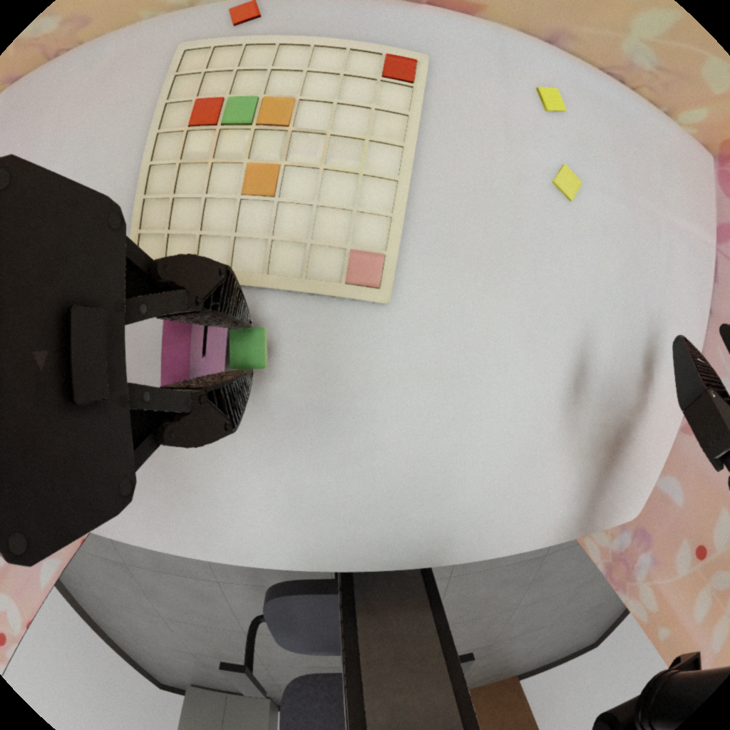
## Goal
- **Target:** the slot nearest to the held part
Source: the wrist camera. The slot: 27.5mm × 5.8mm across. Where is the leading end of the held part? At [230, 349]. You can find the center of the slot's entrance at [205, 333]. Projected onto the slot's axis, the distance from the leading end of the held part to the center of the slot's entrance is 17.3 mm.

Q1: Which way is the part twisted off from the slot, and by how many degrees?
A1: Clockwise, 8.2°
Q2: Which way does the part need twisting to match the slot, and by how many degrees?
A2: Counterclockwise, 8.2°
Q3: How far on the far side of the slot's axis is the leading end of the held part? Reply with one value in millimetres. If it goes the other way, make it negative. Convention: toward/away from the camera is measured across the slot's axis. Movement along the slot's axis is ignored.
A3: 5
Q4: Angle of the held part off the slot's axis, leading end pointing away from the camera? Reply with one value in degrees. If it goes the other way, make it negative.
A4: 14.1
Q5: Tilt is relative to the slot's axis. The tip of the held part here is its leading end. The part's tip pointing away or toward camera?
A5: away
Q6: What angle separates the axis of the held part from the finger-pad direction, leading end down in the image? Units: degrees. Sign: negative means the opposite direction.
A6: -0.3
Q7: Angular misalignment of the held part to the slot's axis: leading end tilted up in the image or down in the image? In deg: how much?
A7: down, 8.4°
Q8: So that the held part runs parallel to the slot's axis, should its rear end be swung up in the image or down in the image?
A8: down
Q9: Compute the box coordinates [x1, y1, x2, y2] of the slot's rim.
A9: [202, 312, 209, 355]
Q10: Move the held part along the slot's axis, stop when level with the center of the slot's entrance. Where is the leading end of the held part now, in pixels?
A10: [206, 346]
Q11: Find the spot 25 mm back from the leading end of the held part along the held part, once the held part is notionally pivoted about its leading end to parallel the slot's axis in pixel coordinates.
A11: [268, 354]
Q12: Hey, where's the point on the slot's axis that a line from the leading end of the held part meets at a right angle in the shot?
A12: [230, 337]
